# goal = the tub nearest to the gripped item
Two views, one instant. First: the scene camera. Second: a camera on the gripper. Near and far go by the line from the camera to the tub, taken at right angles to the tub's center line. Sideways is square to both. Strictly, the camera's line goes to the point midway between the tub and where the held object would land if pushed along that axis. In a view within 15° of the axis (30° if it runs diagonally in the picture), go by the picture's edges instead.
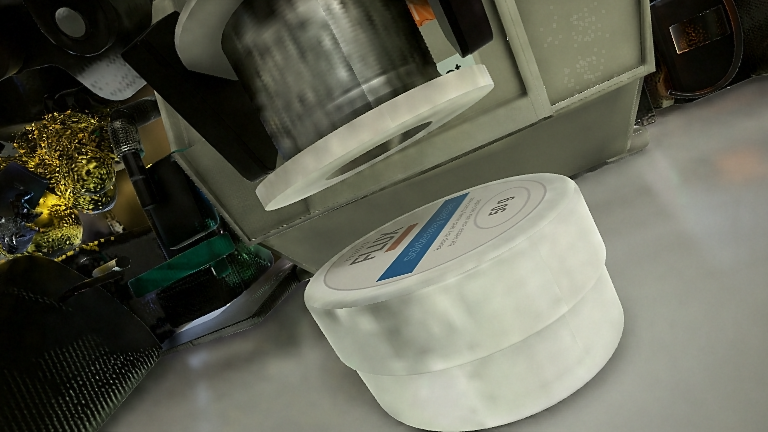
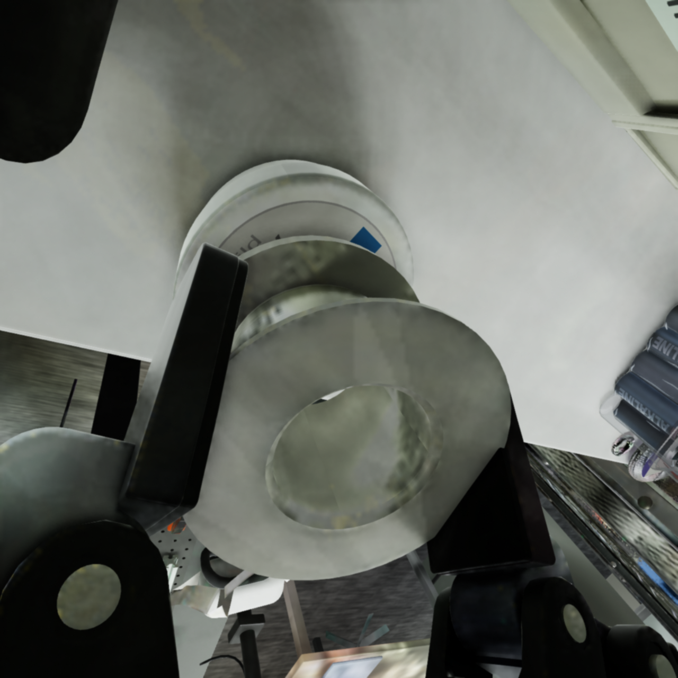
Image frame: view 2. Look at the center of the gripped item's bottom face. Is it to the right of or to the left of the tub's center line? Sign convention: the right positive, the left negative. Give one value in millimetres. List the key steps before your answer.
Leading end at (309,355), tub at (304,305)
Gap along the axis ≈ 20.5 mm
Pushed straight on, it lands at (288,314)
Its miss has a component of 18.2 px to the left
Scale that way ≈ 3.83 px/mm
Offset = 18.2 / 3.83 = 4.8 mm
So: -4.8
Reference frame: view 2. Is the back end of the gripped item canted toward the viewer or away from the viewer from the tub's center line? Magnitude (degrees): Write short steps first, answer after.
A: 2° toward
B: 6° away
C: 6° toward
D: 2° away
If it were straight, the gripped item would be seen about 36° from end-on
It's seen about 30° from end-on
Its back end leans 36 - 30 = 6° toward the viewer, so its leading end points away from the viewer
So: C
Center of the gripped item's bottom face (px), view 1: (378,151)
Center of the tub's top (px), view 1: (428,227)
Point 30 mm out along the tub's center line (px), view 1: (375,105)
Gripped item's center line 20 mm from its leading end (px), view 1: (334,68)
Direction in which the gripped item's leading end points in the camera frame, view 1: [0.47, 0.88, 0.06]
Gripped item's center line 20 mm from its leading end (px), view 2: (334,404)
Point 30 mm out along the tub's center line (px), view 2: (342,368)
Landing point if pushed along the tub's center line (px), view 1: (416,236)
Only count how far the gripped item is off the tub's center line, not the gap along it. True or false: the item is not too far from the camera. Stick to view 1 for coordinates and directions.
True
